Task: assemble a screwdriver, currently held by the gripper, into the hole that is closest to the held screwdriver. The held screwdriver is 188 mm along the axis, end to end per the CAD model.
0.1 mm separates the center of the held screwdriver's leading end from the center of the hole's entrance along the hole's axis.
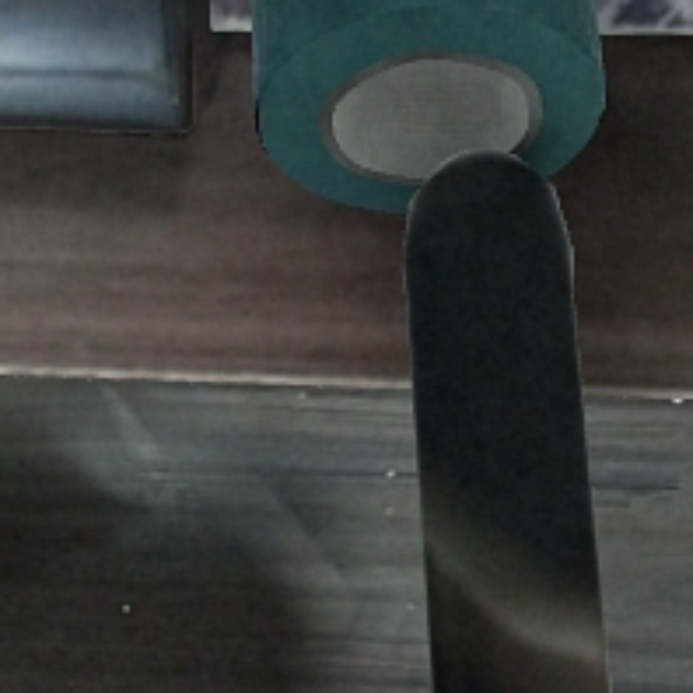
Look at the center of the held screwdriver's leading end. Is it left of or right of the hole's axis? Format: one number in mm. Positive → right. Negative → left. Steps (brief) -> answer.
Leading end at (478, 163), hole at (431, 123)
Gap along the axis ≈ 0.1 mm
Pushed straight in, it lands at (478, 162)
Its miss has a component of 44.5 px right
Scale that way ≈ 9.26 px/mm
Offset = 44.5 / 9.26 = 4.8 mm
Final answer: +4.8
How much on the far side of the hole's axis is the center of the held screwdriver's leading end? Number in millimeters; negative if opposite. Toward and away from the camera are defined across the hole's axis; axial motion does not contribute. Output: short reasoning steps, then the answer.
Leading end at (478, 163), hole at (431, 123)
Gap along the axis ≈ 0.1 mm
Pushed straight in, it lands at (478, 162)
Its miss has a component of 43.4 px away from the camera
Scale that way ≈ 5.27 px/mm
Offset = 43.4 / 5.27 = 8.2 mm
Final answer: +8.2
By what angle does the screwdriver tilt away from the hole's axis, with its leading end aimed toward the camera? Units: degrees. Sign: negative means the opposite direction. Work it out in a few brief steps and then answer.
If it were straight, the screwdriver would be seen about 58° from end-on
It's seen about 60° from end-on
Its tail end leans 60 - 58 = 2° away from the camera, so its leading end points toward the camera
Final answer: +2
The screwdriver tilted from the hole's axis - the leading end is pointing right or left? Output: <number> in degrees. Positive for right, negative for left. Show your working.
Leading end at (478, 163)
50 mm back along its center line: (514, 605)
If it were straight, that would be at (517, 602)
The difference has a component of 2.3 px left
At about 9.78 px/mm, that's 2.3 / 9.78 = 0.2 mm
Its tail end leans asin(0.2 / 50) = 0° that way
Final answer: 0
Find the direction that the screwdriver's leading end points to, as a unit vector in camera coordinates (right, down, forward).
[-0.07, -0.98, 0.19]
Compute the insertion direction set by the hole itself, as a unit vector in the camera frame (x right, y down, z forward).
[-0.07, -0.97, 0.23]
